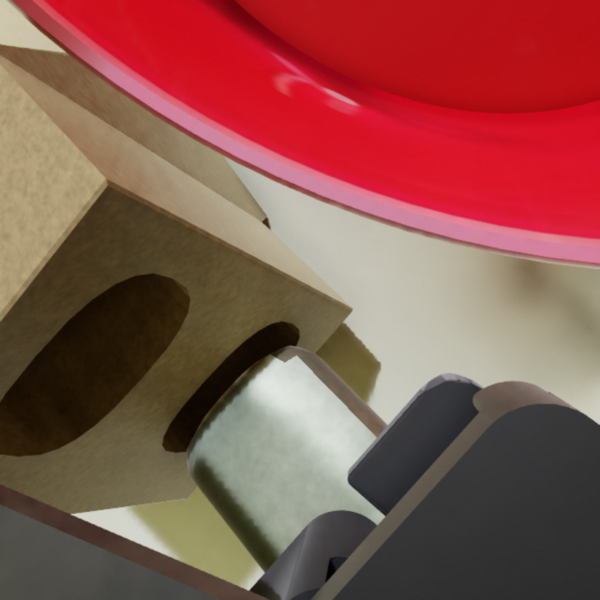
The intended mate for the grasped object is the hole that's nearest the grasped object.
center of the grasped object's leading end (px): [239, 397]
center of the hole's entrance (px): [233, 389]
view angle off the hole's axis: 66.2 degrees
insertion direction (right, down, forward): [-0.64, -0.64, 0.43]
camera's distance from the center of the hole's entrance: 17.8 cm
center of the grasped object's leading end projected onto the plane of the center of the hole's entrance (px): [237, 394]
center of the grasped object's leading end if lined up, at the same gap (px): [235, 392]
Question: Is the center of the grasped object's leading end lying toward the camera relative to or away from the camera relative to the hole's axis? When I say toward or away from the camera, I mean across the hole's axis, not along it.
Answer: away
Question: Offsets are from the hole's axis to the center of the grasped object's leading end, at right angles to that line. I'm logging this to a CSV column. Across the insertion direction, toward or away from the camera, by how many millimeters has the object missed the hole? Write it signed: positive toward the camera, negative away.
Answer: -4.3
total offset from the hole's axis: 4.3 mm
